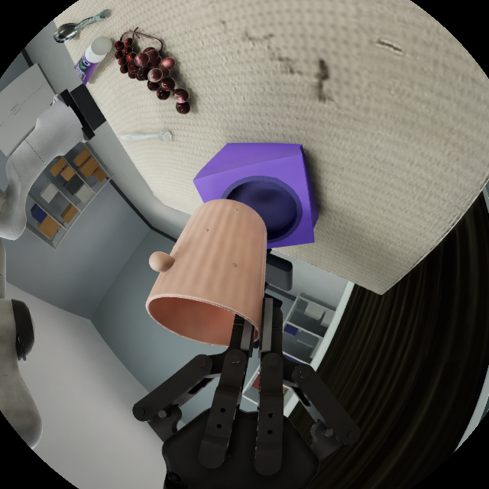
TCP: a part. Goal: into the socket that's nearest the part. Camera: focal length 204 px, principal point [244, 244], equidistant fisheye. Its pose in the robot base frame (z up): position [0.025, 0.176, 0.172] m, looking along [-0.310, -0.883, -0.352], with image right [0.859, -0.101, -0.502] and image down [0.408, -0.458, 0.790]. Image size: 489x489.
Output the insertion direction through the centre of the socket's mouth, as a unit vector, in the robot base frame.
[-0.40, -0.31, -0.86]

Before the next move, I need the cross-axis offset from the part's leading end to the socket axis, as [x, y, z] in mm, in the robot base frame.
[26.3, -3.2, -11.0]

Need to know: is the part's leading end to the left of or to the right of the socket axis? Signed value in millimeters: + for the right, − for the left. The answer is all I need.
-29

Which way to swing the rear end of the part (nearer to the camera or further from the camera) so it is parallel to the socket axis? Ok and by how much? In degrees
further, 0.5°

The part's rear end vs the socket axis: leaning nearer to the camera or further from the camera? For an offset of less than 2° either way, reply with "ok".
ok

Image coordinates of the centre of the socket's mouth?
[260, 213]

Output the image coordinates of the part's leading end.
[227, 231]

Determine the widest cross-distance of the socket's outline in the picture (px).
74 px

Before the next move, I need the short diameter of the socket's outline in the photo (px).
60 px

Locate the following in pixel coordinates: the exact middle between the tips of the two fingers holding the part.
[259, 312]

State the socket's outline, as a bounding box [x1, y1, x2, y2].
[223, 180, 297, 240]

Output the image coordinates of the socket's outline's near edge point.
[268, 180]

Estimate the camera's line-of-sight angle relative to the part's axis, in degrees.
42.4°

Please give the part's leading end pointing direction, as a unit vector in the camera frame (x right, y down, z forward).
[0.13, -0.69, 0.71]

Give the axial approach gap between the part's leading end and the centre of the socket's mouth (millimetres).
35 mm

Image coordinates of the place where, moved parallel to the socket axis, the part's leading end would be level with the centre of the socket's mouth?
[233, 210]
